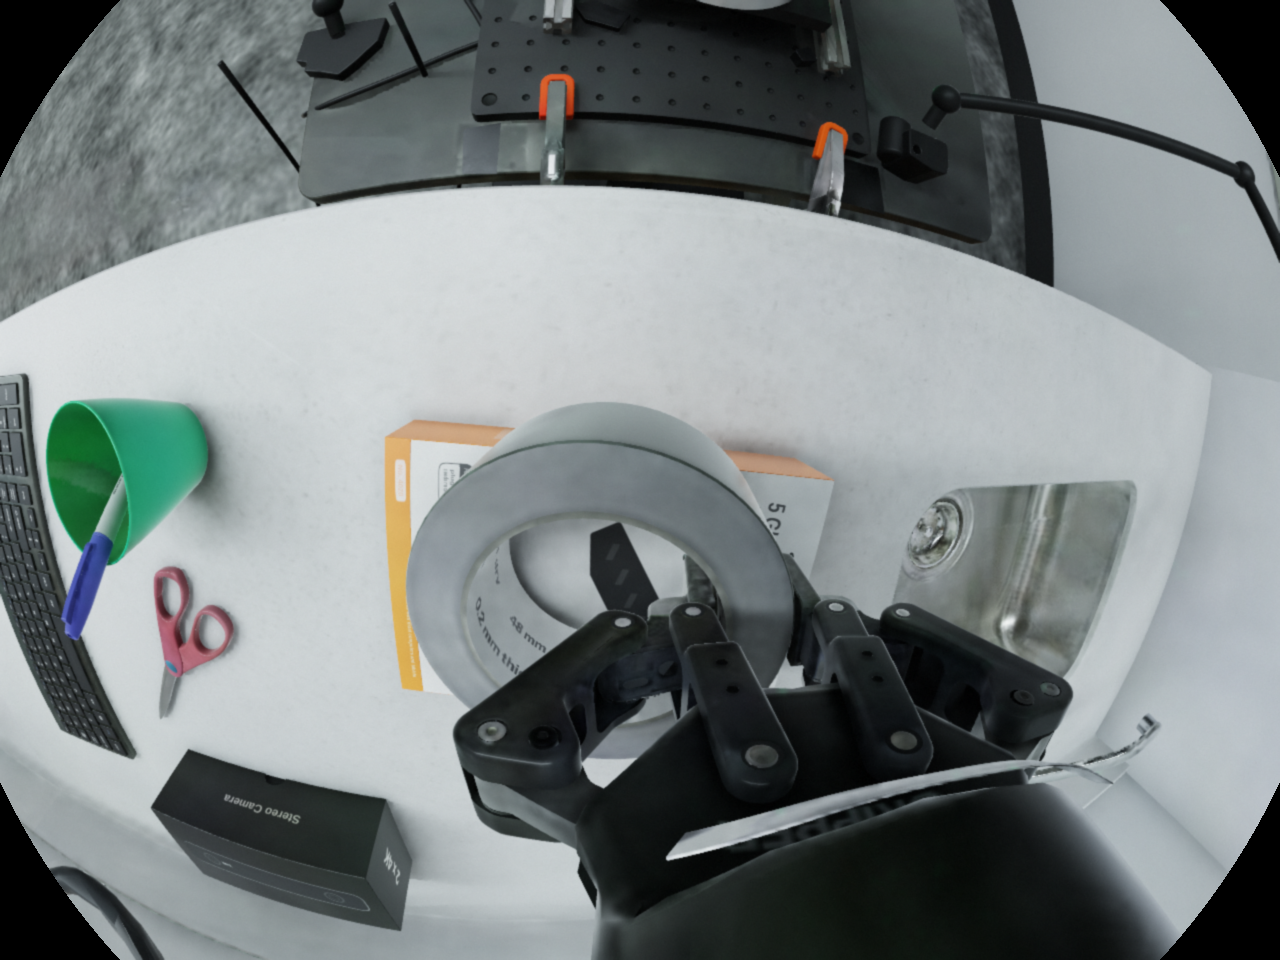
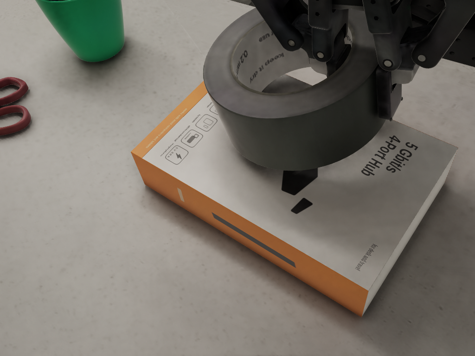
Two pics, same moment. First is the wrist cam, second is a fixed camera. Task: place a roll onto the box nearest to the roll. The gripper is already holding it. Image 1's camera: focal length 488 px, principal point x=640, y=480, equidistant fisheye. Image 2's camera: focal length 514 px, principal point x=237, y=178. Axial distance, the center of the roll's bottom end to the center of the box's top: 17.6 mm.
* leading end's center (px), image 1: x=607, y=555
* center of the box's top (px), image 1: x=606, y=598
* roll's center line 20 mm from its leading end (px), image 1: x=602, y=584
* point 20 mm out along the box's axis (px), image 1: x=611, y=623
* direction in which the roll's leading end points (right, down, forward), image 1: [0.03, -0.34, 0.94]
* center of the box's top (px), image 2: x=288, y=149
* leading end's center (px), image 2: x=305, y=104
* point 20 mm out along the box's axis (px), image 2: x=287, y=131
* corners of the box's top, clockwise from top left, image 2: x=129, y=151, x=232, y=51, x=459, y=147, x=368, y=292
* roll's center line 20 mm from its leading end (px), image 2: x=299, y=83
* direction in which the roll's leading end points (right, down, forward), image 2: [0.29, 0.58, 0.76]
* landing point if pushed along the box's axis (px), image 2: x=304, y=121
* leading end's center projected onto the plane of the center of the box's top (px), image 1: x=603, y=537
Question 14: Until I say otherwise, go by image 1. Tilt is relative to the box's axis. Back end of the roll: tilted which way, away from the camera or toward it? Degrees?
Away from the camera, 2°
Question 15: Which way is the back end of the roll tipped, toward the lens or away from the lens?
Away from the lens
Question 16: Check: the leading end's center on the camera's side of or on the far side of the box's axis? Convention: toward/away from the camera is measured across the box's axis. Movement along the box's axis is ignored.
camera's side
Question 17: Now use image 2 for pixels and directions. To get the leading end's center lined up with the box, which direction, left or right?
left
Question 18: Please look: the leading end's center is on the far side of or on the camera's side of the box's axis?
far side
